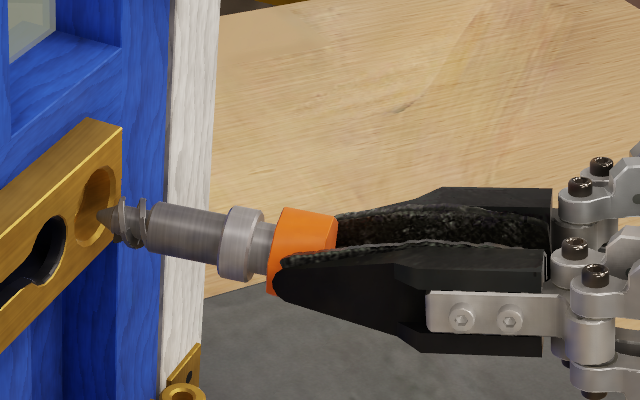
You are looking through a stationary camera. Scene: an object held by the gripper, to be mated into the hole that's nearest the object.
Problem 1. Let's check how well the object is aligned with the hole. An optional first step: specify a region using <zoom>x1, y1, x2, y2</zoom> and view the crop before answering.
<zoom>60, 120, 310, 370</zoom>
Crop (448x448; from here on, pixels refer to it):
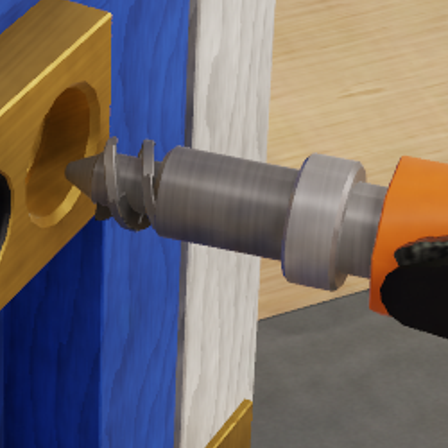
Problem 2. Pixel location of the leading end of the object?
(66,170)
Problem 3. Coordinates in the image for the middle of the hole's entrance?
(61,153)
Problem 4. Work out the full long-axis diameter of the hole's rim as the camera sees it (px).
138
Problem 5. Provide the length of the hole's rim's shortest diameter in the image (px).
56
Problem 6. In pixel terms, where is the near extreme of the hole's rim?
(33,145)
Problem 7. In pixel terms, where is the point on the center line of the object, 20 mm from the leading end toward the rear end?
(214,200)
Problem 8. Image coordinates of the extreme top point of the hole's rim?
(81,87)
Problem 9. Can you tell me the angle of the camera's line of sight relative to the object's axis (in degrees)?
74
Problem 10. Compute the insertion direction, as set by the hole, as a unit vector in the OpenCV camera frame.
[-0.92, -0.27, 0.27]
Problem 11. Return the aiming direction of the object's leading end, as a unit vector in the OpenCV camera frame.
[-0.97, -0.19, 0.14]
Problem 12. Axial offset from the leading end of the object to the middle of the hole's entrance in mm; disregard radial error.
1.5 mm
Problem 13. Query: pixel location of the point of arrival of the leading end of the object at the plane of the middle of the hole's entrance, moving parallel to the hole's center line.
(56,167)
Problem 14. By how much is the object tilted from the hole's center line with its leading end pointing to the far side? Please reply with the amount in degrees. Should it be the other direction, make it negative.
-8
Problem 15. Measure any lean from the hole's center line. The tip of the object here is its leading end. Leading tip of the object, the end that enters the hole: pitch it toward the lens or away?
Away
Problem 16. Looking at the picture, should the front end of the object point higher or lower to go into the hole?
higher
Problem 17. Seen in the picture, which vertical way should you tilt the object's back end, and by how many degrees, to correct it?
Down, 6°
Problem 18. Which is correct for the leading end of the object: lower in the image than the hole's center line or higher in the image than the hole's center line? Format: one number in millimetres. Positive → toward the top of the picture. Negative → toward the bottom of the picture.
-1.9
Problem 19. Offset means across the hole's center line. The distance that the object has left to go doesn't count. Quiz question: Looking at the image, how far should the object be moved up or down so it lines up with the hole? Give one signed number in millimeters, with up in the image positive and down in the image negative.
+1.9 mm
